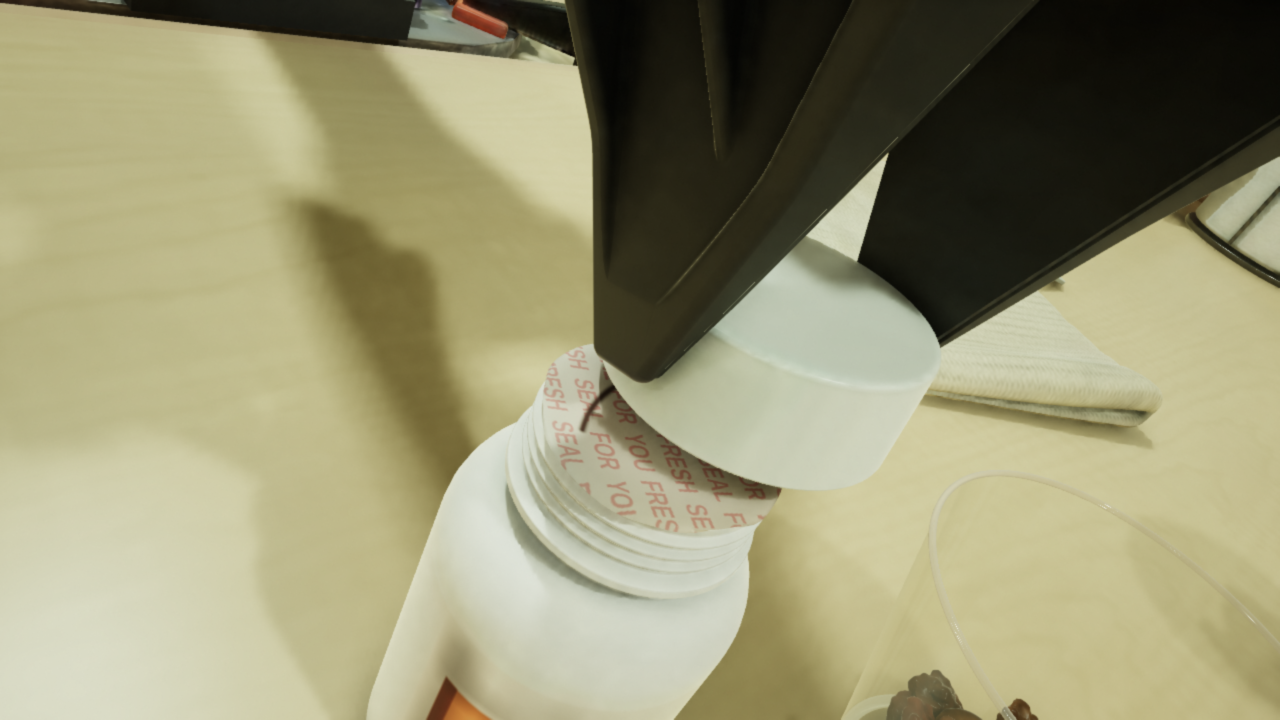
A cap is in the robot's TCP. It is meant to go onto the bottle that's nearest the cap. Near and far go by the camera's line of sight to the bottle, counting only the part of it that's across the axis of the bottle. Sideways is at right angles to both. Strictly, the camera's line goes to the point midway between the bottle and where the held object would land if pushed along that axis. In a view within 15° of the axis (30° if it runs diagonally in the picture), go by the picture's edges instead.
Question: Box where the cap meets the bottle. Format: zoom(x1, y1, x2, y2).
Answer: zoom(420, 50, 1090, 720)
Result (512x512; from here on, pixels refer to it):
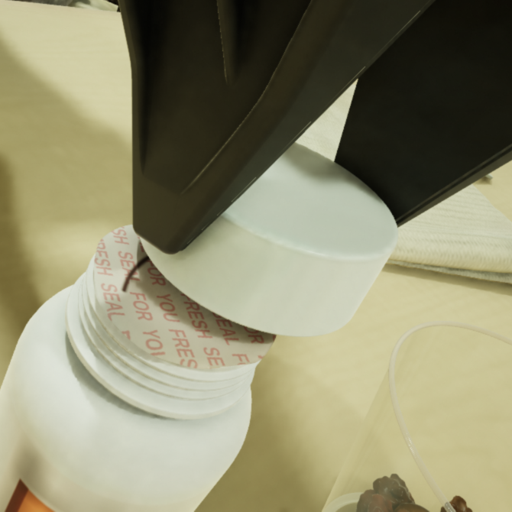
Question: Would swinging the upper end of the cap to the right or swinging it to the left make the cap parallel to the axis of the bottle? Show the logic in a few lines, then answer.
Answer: Leading end at [248, 255]
10 mm back along its center line: [268, 212]
If it were straight, that would be at [272, 215]
The difference has a component of 4.7 px to the left
At about 5.5 px/mm, that's 4.7 / 5.5 = 0.9 mm
Its upper end leans asin(0.9 / 10) = 5° that way, so its leading end points to the right
Answer: Right
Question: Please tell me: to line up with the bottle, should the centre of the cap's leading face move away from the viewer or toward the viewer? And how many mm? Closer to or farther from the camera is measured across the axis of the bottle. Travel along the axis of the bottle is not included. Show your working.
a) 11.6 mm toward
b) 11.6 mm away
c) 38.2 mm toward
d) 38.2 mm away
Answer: Leading end at [248, 255], bottle at [189, 289]
Gap along the axis ≈ 5.5 mm
Pushed straight on, it lands at [235, 275]
Its miss has a component of 35.8 px away from the viewer
Scale that way ≈ 3.09 px/mm
Offset = 35.8 / 3.09 = 11.6 mm
Answer: a
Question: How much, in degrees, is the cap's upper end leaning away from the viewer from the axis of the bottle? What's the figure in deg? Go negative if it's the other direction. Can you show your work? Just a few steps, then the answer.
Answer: If it were straight, the cap would be seen about 58° from end-on
It's seen about 60° from end-on
Its upper end leans 60 - 58 = 2° away from the viewer, so its leading end points toward the viewer
Answer: 2
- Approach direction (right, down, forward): [-0.37, 0.74, 0.56]
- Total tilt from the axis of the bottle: 5°
